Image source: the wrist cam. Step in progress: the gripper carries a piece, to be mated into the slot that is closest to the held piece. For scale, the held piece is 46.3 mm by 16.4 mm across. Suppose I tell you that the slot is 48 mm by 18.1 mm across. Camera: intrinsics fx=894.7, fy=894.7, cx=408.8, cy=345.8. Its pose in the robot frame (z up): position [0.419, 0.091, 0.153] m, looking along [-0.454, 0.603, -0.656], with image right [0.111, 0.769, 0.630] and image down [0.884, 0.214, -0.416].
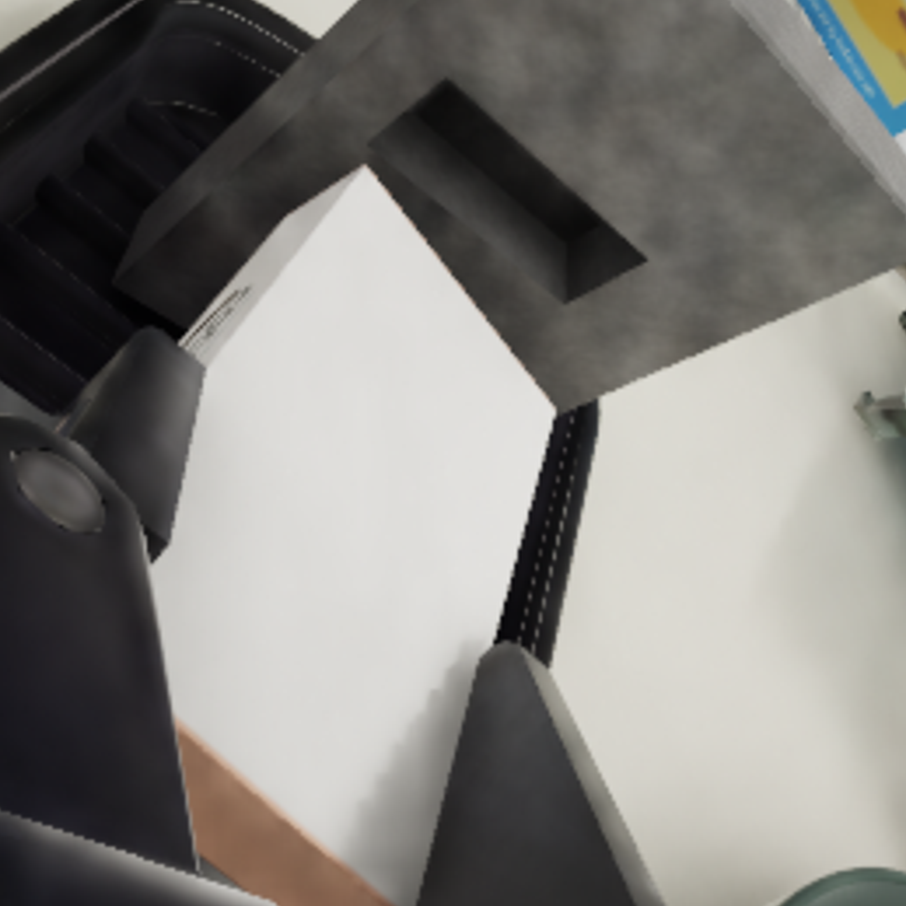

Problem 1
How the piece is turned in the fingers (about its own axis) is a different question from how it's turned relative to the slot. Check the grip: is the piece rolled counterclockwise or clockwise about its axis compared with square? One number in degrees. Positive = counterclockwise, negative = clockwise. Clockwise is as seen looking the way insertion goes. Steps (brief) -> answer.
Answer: Across its leading end, its midline runs from (323, 190) to (513, 426)
Square in the fingers, that would run from (311, 200) to (526, 420)
So it's rolled about 6° clockwise
=> -6
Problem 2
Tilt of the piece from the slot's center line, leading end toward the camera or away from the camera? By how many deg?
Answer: Away, 13°
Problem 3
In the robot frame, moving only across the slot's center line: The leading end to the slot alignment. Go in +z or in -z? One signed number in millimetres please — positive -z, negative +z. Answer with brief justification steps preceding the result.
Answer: Move right ≈ 11.4 mm, along [0.24, 0.75, 0.61]
Move away from the camera ≈ -1.0 mm, along [0.19, 0.58, -0.79]
z: 11.4 × 0.61 + -1.0 × -0.79 = 7.7 mm
=> -7.7
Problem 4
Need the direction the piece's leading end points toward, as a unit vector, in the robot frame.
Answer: [-0.83, 0.56, -0.07]
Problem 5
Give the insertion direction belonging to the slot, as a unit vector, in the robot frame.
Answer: [-0.95, 0.31, 0.00]
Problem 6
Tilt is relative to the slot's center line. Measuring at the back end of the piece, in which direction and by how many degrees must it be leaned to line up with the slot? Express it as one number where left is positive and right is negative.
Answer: -10°
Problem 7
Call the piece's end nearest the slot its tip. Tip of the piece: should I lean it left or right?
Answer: Left.
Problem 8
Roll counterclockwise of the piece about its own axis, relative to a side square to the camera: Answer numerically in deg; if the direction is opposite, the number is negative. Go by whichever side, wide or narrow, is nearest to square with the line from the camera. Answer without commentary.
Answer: -30
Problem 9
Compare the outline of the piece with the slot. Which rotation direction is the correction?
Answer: Counterclockwise
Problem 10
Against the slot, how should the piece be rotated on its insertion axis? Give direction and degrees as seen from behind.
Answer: Anticlockwise 5°
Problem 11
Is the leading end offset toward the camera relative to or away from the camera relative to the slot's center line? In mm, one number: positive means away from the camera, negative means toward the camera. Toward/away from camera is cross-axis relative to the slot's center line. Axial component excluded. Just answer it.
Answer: 1.0
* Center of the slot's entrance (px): (512, 204)
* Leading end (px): (423, 315)
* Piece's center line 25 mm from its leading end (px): (367, 426)
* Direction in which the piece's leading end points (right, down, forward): [0.30, -0.58, 0.76]
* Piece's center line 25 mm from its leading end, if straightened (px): (400, 461)
